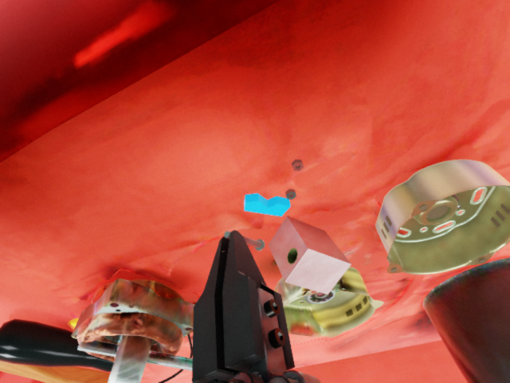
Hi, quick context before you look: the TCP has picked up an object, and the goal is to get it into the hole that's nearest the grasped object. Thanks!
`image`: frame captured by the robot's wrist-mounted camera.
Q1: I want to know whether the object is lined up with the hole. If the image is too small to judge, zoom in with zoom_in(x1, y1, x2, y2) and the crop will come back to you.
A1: zoom_in(230, 200, 330, 300)
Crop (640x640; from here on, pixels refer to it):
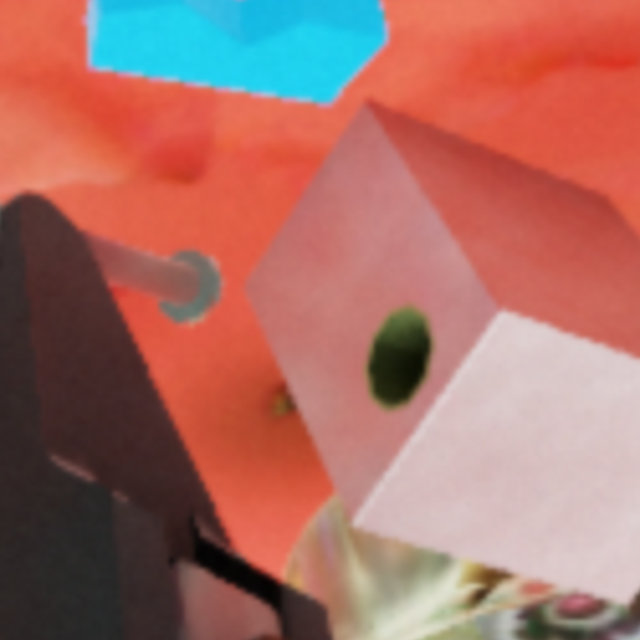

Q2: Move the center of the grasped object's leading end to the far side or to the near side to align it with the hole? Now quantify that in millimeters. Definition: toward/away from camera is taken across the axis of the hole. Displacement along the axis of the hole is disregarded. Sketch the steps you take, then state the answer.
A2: Leading end at (201, 291), hole at (398, 357)
Gap along the axis ≈ 23.5 mm
Pushed straight in, it lands at (417, 364)
Its miss has a component of 19.6 px to the near side
Scale that way ≈ 6.55 px/mm
Offset = 19.6 / 6.55 = 3.0 mm
So: far side, 3.0 mm

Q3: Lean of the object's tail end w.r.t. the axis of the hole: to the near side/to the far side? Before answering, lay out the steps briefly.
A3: If it were straight, the object would be seen about 61° from end-on
It's seen about 37° from end-on
Its tail end leans 61 - 37 = 24° to the near side, so its leading end points to the far side
So: near side
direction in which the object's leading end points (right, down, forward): [0.59, 0.32, 0.74]
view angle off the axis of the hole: 55°
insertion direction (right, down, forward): [0.84, 0.36, 0.41]
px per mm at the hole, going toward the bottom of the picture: 11.1
